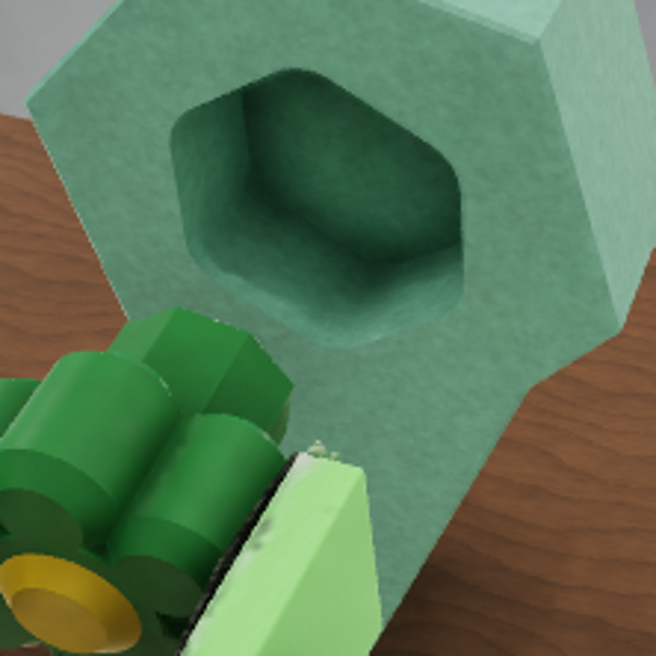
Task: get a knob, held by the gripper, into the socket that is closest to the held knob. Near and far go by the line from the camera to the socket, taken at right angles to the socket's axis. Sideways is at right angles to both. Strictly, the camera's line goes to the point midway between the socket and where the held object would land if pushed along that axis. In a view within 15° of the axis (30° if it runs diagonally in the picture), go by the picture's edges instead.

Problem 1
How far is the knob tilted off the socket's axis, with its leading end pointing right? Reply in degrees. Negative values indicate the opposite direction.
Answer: -3
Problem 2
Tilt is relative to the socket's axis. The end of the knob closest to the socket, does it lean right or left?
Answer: It leans left.
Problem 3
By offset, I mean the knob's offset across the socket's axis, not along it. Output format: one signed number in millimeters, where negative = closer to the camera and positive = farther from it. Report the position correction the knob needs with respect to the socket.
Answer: -1.8
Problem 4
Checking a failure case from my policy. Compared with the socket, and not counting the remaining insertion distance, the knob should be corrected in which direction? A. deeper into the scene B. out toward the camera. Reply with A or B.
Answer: B
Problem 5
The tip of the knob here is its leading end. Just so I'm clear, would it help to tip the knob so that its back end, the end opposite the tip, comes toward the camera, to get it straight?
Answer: Yes
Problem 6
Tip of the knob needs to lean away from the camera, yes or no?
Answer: Yes
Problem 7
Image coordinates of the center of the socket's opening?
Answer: (317, 217)
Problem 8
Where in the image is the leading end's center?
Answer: (208, 376)
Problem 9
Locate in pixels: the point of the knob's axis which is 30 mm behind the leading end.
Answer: (79, 588)
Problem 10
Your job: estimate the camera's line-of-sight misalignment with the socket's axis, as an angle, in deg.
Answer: 41°
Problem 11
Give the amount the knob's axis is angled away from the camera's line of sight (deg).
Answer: 53°
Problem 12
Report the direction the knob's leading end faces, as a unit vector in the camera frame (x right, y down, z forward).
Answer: [0.24, -0.63, 0.74]
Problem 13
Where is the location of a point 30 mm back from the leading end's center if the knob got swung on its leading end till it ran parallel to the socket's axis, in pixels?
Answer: (71, 567)
